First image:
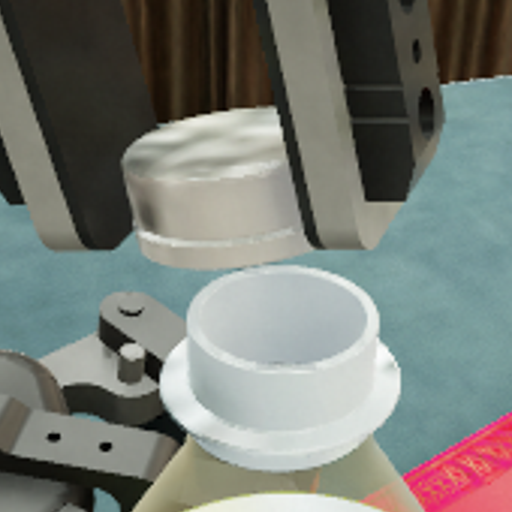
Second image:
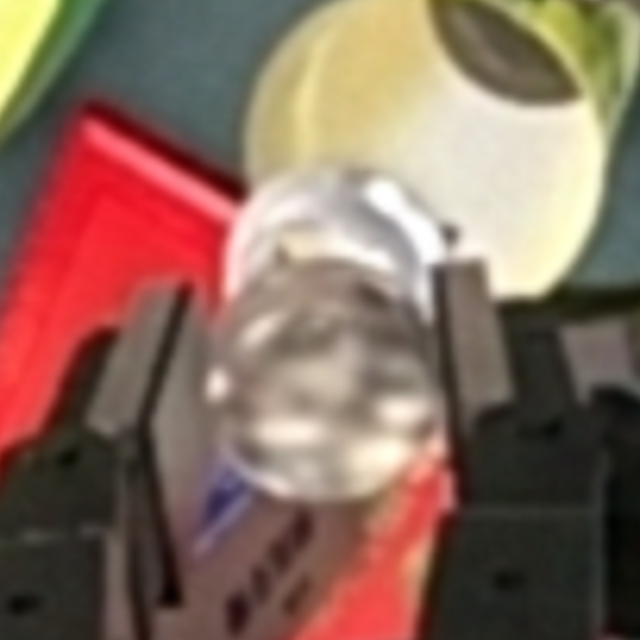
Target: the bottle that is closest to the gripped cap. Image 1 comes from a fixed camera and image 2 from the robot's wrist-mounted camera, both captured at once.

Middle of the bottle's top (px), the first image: [285, 314]
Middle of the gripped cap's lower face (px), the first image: [252, 226]
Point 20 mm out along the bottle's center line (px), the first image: [289, 190]
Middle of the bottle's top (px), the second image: [315, 307]
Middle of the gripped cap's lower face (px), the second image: [323, 355]
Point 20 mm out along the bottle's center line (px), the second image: [265, 372]
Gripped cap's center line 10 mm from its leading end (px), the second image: [322, 401]
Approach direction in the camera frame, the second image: [0.26, -0.25, 0.93]
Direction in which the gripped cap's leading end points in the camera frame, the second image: [-0.02, -0.36, 0.93]
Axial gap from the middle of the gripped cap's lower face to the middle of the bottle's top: 12.6 mm
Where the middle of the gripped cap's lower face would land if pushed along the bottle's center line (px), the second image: [351, 315]
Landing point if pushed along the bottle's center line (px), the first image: [251, 303]
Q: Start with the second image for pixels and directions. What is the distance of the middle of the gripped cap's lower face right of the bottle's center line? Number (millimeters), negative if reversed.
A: +4.9
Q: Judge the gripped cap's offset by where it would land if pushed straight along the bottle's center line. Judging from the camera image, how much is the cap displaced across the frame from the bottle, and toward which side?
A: 4.9 mm toward the right
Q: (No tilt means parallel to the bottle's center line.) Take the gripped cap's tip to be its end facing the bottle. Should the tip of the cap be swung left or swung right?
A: It should be swung right.
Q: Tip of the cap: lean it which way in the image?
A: Right
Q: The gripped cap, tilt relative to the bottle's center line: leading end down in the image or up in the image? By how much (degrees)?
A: Up, 6°
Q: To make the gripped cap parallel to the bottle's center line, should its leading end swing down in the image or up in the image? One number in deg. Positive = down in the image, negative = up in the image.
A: +6
